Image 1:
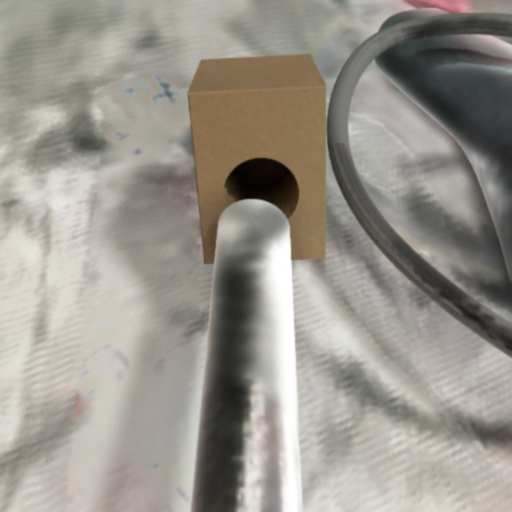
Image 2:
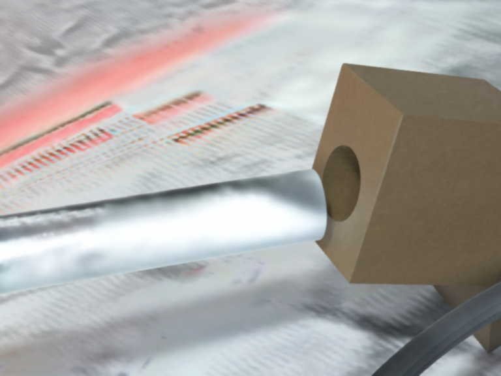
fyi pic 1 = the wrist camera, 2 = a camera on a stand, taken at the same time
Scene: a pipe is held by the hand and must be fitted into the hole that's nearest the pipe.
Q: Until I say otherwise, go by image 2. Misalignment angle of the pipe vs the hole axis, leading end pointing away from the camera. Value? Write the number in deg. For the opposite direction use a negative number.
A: -7.8

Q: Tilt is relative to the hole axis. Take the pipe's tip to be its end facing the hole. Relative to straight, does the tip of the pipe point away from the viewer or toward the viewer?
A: toward

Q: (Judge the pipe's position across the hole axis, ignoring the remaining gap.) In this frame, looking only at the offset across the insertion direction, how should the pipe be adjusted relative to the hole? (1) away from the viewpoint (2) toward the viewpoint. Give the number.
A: 2

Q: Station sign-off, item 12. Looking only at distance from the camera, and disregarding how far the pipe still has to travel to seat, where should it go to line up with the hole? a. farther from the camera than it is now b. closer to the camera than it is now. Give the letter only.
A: b

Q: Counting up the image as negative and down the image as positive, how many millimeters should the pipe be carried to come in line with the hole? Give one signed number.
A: -6.5 mm

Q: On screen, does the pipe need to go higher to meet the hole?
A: Yes

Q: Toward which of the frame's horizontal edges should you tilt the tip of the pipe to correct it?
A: Toward the bottom edge

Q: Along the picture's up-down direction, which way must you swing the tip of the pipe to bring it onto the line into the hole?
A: Downward
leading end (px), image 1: (253, 226)
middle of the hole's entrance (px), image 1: (261, 194)
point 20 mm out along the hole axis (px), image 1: (262, 222)
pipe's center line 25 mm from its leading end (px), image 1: (252, 284)
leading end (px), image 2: (317, 203)
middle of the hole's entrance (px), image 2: (340, 183)
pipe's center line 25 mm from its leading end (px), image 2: (239, 216)
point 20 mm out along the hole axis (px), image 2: (281, 179)
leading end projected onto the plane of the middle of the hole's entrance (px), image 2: (329, 204)
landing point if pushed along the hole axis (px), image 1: (253, 221)
